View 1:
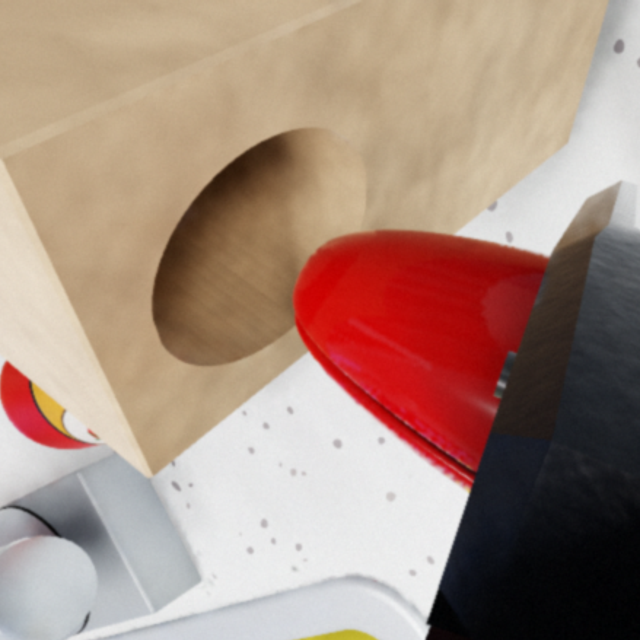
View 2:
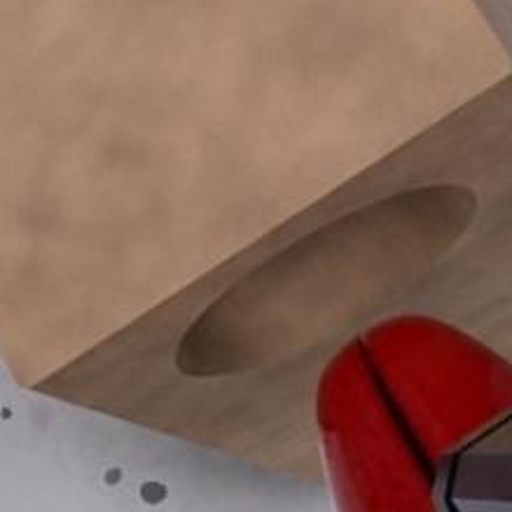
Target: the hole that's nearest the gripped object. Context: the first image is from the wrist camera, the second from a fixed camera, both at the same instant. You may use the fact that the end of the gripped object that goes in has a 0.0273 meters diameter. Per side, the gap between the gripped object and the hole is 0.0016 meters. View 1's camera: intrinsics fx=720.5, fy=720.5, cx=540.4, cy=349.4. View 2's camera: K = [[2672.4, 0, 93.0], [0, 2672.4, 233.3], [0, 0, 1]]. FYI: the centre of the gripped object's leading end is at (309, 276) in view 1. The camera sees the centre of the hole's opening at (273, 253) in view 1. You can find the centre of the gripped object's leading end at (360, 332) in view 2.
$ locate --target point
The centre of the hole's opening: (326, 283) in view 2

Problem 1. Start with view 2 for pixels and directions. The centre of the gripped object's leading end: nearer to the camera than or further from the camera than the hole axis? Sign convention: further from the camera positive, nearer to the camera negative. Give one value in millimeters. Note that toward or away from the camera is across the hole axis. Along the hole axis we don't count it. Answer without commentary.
-0.1
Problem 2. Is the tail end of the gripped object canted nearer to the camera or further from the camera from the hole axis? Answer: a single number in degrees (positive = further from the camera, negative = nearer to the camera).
11
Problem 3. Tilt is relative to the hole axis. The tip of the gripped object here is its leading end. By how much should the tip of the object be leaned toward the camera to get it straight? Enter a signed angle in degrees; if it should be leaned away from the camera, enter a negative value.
-11°
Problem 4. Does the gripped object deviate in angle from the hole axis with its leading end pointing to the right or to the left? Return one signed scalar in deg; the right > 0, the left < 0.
-3
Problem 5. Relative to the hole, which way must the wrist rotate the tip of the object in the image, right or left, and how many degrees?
Right, 3 degrees
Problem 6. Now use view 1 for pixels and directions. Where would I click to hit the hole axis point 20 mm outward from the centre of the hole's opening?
(410, 350)
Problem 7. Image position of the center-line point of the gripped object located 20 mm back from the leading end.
(470, 352)
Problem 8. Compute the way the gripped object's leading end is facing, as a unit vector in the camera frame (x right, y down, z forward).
[-0.90, -0.42, 0.10]
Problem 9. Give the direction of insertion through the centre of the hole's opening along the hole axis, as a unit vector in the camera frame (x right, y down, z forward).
[-0.81, -0.55, 0.20]
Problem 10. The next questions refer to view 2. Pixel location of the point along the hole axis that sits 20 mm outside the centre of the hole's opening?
(439, 475)
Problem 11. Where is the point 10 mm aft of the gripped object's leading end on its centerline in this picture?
(422, 428)
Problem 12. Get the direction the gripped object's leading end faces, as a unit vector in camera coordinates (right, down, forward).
[-0.53, -0.83, 0.16]
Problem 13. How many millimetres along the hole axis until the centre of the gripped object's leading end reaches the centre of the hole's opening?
5.5 mm
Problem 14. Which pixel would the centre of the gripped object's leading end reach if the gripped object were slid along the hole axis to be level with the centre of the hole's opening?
(330, 281)
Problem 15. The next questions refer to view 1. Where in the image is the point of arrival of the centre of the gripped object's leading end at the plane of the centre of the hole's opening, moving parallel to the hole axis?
(272, 250)
